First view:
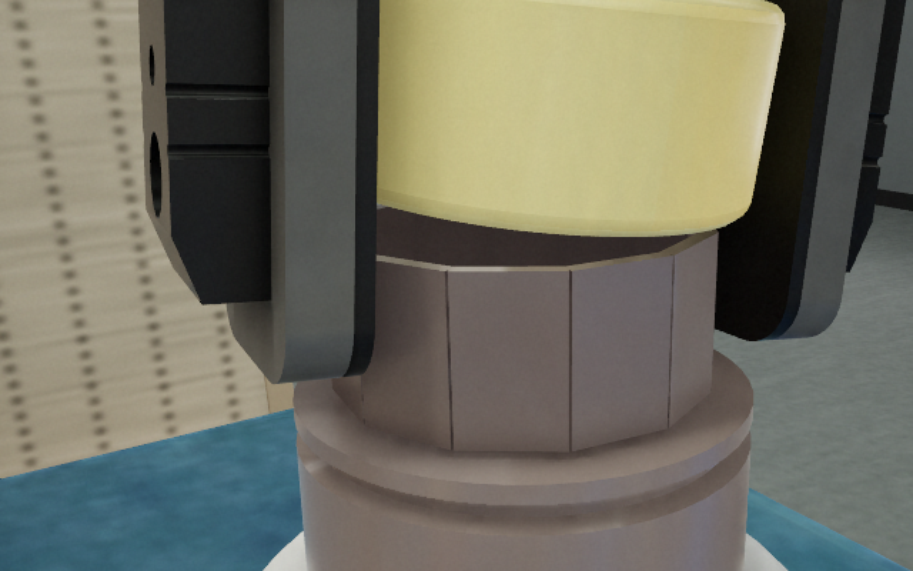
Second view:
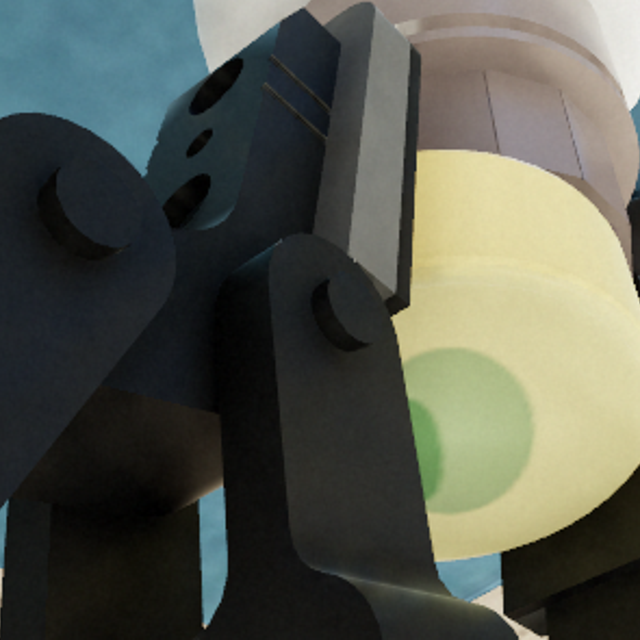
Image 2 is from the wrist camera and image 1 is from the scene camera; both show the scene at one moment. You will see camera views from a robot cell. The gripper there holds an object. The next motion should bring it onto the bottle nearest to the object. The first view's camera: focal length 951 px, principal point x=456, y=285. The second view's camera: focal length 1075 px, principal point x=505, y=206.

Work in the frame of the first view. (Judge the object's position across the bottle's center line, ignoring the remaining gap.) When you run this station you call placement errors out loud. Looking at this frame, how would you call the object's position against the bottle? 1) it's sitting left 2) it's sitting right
2
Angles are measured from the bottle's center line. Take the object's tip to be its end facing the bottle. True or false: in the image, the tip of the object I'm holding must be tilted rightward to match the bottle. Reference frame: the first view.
True
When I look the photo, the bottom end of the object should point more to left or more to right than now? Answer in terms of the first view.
right
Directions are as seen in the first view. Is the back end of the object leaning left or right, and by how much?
Right, 7°
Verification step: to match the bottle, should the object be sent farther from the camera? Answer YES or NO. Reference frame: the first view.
NO
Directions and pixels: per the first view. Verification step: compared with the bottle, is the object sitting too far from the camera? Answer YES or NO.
YES
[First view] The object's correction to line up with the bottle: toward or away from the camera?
Toward
